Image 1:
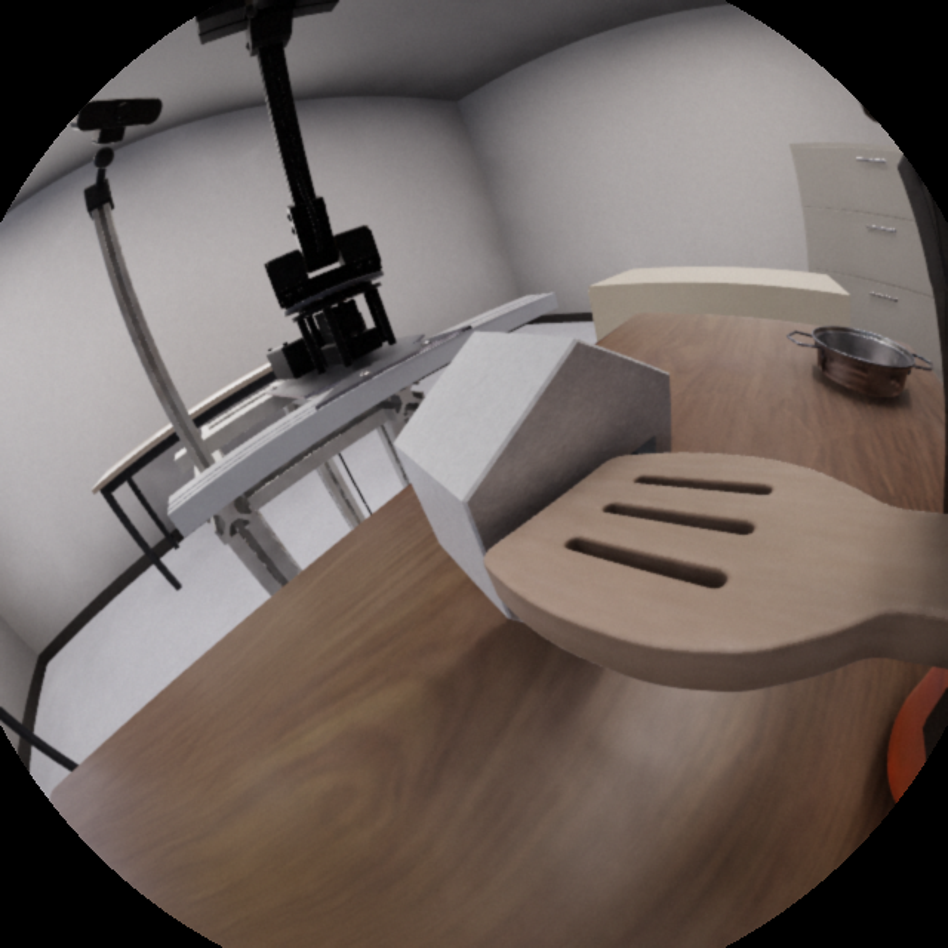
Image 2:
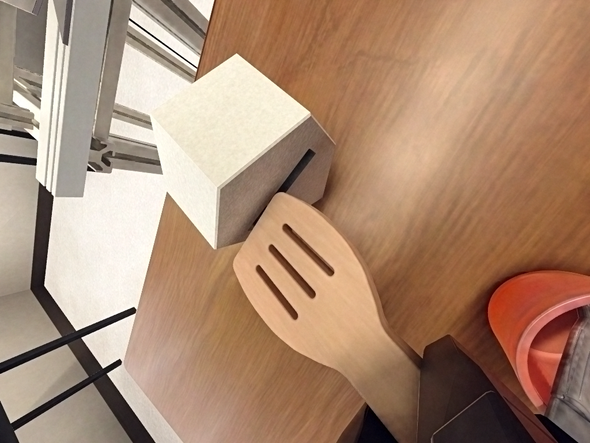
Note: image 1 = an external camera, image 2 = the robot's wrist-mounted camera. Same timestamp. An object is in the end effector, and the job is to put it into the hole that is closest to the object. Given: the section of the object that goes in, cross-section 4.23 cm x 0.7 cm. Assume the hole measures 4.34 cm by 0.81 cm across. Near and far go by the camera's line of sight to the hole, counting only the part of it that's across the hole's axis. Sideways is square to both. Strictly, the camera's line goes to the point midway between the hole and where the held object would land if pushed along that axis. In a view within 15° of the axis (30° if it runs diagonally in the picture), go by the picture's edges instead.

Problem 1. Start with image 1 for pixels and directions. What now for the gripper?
Tilt the object's rear end 15 degrees toward the bottom of the picture and 7 degrees to the far side, pivoting on its leading end. Twist it 4 degrees counterclockwise, as seen from its rear end. Move the object 8 mm toward the top of the picture and 14 mm to the far side. Then push it straight in.
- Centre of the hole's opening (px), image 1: [599, 492]
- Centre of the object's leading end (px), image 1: [560, 515]
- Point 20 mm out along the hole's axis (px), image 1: [674, 532]
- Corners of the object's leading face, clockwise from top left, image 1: [477, 554], [611, 455], [619, 485], [492, 587]
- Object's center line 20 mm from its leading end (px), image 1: [654, 533]
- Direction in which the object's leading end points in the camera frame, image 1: [-0.52, -0.06, 0.85]
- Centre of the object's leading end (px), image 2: [258, 228]
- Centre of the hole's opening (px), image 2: [280, 194]
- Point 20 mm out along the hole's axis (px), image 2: [313, 227]
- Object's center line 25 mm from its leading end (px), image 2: [297, 272]
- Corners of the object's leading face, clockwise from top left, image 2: [276, 189], [287, 194], [243, 261], [230, 262]
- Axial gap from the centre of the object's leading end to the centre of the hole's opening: 5 mm
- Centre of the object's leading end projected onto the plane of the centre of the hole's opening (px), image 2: [251, 220]
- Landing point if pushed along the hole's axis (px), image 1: [544, 505]
